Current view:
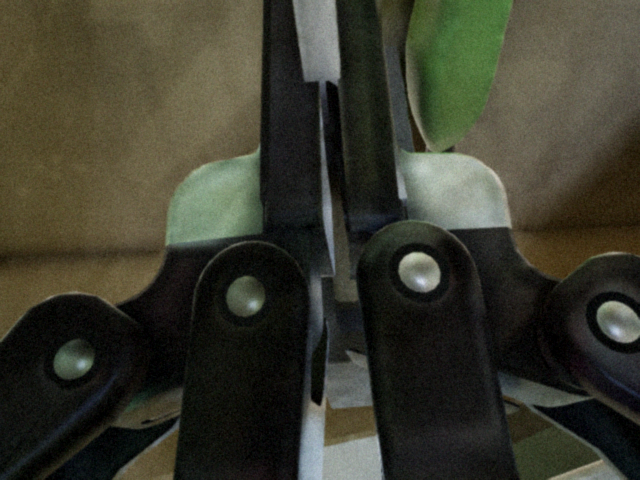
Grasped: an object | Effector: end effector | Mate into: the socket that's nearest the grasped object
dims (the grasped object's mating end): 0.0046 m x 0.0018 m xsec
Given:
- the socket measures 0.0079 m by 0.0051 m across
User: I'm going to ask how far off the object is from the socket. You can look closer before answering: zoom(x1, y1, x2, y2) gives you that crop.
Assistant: zoom(260, 170, 430, 340)
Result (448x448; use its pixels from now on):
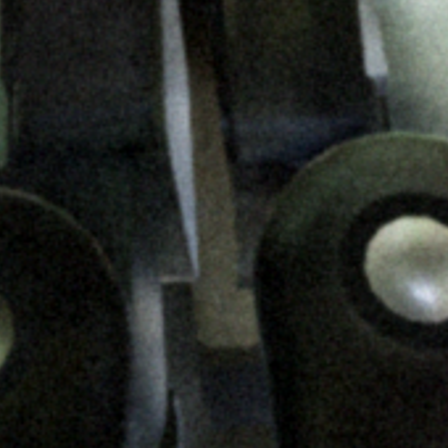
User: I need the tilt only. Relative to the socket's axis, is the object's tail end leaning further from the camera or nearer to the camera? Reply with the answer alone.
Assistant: Further
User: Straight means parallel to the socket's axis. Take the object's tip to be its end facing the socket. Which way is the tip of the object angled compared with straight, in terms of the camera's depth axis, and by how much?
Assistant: Toward the camera, 7°
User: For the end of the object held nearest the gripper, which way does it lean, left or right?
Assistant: right
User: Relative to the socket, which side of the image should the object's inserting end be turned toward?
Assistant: Right
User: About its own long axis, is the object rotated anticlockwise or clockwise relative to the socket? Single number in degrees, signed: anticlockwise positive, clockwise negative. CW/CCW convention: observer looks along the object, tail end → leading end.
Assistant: -5
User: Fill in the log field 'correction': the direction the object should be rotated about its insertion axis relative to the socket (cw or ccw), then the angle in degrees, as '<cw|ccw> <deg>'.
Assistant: ccw 5
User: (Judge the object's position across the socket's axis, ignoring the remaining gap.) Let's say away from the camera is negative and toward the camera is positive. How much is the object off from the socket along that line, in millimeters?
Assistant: -3.5 mm
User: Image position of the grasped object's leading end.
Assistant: (230, 339)
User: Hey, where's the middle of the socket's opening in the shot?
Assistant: (248, 394)
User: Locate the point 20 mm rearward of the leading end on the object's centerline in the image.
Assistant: (213, 186)
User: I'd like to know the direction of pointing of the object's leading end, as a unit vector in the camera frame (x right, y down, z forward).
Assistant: [0.09, 0.59, 0.80]
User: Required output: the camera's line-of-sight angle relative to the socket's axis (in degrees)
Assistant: 21
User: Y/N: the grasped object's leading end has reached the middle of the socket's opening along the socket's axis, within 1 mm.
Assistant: No
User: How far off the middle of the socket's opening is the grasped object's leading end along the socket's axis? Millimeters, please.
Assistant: 3.0 mm
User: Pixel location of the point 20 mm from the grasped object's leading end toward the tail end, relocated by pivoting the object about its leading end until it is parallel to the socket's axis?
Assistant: (207, 222)
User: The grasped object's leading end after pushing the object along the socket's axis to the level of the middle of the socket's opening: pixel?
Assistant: (233, 354)
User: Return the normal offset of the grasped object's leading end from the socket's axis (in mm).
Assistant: 3.5
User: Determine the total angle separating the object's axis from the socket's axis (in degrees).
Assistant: 8
